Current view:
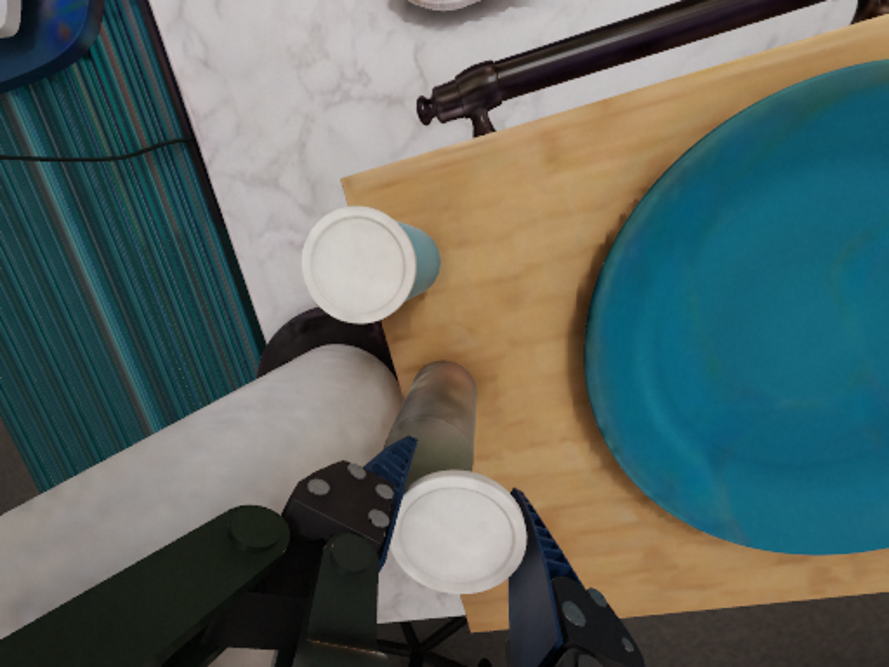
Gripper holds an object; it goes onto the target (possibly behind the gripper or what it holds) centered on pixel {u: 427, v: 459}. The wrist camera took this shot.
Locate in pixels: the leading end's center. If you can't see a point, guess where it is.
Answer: (457, 527)

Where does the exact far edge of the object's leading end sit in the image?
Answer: (446, 580)

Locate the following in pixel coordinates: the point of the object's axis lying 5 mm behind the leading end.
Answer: (456, 539)

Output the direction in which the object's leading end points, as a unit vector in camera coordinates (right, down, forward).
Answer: [0.09, -0.22, 0.97]

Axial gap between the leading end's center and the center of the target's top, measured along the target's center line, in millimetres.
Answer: 38 mm

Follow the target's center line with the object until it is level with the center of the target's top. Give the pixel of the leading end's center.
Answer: (463, 461)

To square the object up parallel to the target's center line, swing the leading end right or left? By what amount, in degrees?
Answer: 1° right

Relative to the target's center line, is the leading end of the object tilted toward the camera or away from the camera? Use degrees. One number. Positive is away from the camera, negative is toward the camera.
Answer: 0

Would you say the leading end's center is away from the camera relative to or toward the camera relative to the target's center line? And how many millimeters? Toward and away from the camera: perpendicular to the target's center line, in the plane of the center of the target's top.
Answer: 2 mm toward

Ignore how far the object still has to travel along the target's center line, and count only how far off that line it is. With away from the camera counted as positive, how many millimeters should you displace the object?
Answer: 2 mm
